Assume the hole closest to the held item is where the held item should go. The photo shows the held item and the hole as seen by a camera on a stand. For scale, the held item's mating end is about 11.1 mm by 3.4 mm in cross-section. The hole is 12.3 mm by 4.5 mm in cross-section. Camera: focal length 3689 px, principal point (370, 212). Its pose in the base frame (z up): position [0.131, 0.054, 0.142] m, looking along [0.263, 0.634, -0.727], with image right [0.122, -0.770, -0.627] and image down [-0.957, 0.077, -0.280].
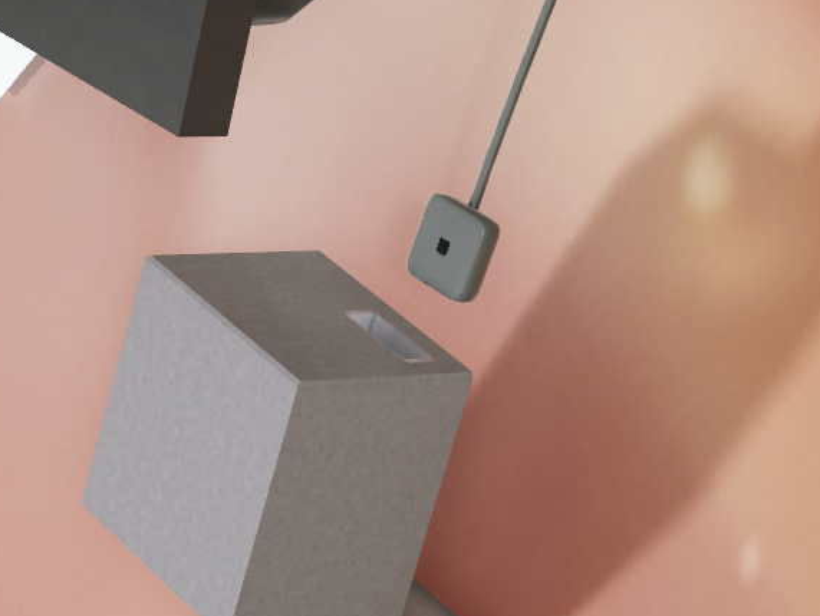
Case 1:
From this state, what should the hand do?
Tilt the held item's back end 4° left and 7° towards the camera, pivoting on its leading end. Twist it 3° clockwise, as seen from its back end. Shift the held item 4 mm left and 1 mm away from the camera. Then push it straight in.
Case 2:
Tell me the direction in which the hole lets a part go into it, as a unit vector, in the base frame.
[-0.80, 0.49, -0.35]
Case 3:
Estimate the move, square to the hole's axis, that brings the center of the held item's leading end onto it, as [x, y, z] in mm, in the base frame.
[1.0, 3.3, 2.3]
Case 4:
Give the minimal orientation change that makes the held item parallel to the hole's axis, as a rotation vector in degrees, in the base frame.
[-4, -7, -2]
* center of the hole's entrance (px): (388, 336)
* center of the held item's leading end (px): (437, 289)
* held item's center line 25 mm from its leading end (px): (509, 101)
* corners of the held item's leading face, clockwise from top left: (400, 270), (419, 272), (474, 309), (455, 307)
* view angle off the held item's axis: 76°
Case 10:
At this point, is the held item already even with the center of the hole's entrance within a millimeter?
no
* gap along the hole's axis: 8 mm
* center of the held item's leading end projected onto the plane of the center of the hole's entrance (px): (420, 347)
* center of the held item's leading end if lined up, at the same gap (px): (405, 278)
